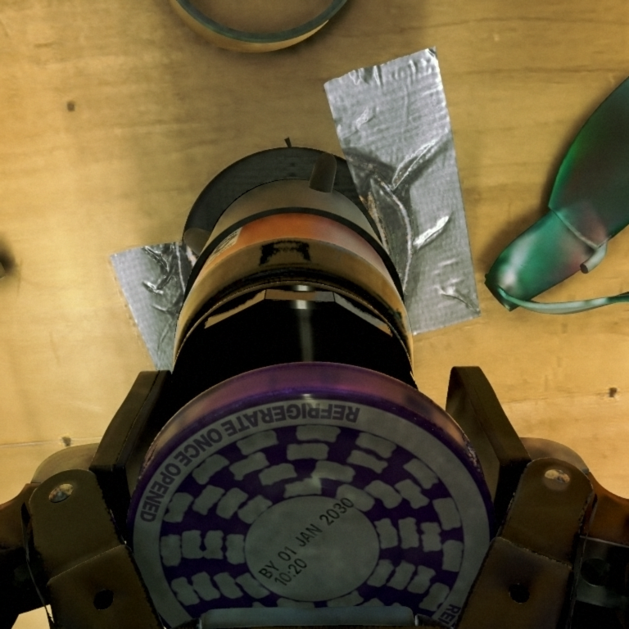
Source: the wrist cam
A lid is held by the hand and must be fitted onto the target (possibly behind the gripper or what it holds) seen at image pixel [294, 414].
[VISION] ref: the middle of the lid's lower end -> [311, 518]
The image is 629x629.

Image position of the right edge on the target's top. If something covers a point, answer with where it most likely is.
[417, 412]
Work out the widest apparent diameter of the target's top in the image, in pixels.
246 px
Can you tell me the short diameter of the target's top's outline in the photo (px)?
213 px
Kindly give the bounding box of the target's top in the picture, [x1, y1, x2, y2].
[172, 298, 415, 512]
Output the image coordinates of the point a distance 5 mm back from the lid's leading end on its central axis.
[311, 538]
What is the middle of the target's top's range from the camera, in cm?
13.0 cm
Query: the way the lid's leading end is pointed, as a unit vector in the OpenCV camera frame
[-0.01, -0.34, 0.94]
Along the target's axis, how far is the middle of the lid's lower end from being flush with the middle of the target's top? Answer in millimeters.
29.4 mm
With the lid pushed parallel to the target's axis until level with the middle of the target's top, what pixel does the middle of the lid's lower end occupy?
[308, 432]
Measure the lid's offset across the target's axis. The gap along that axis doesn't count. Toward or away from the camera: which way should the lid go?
Toward the camera
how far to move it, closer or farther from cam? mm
closer, 4.9 mm
